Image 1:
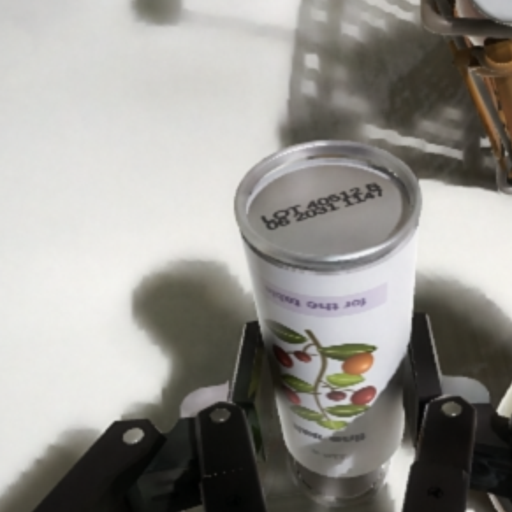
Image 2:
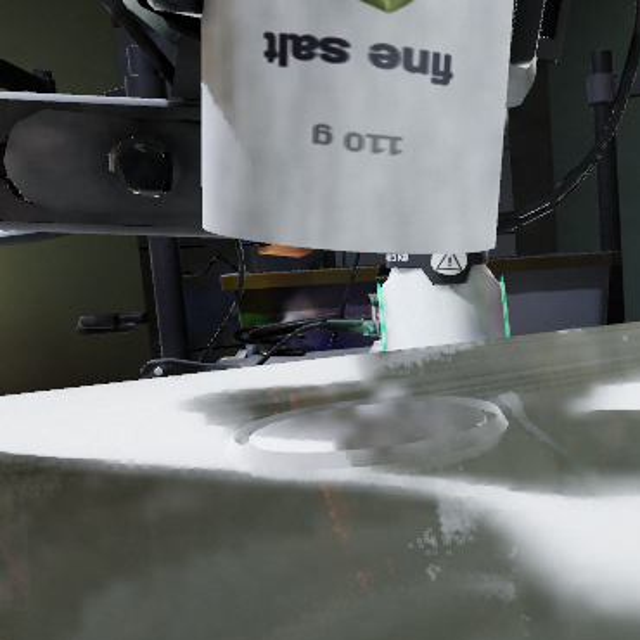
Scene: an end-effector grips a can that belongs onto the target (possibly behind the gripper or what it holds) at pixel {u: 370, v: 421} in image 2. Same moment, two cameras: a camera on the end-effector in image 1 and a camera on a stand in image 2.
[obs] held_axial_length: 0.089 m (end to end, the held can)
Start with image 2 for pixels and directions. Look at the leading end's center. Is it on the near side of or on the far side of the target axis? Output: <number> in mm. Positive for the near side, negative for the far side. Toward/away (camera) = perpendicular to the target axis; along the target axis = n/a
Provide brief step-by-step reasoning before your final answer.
Image 2: leading end at (355, 234), target at (370, 421)
Image 1: leading end at (343, 425), target at (340, 454)
Let g be the gap along the axis, d the offset away from image 2's camera, and s the offset to the right in image 2
s ≈ 0.1 mm
In image 2 it looks 27.1 mm out along the axis: 0.98 g + 0.19 d = 27.1
In image 1 it looks 10.0 mm out along the axis: 0.38 g - 0.92 d + 0.07 s = 10.0
Solving: g = 27.6 mm, d = 0.5 mm
Final answer: -0.5
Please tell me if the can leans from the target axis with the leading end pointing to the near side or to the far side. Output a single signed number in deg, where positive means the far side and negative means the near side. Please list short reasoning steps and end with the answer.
If it were straight, the can would be seen about 92° from end-on
It's seen about 84° from end-on
Its upper end leans 92 - 84 = 8° to the near side, so its leading end points to the far side
Final answer: 8
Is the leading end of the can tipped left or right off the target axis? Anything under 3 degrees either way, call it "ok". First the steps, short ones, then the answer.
Leading end at (355, 234)
20 mm back along its center line: (360, 89)
If it were straight, that would be at (342, 91)
The difference has a component of 17.5 px right
At about 7.34 px/mm, that's 17.5 / 7.34 = 2.4 mm
Its upper end leans asin(2.4 / 20) = 7° that way, so its leading end points left
Final answer: left
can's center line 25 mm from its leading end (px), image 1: (340, 379)
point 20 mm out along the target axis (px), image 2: (359, 286)
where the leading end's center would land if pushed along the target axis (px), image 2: (371, 421)
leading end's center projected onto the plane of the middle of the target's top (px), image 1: (339, 455)
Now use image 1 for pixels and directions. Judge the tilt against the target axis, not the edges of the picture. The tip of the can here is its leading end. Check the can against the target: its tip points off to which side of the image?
Right
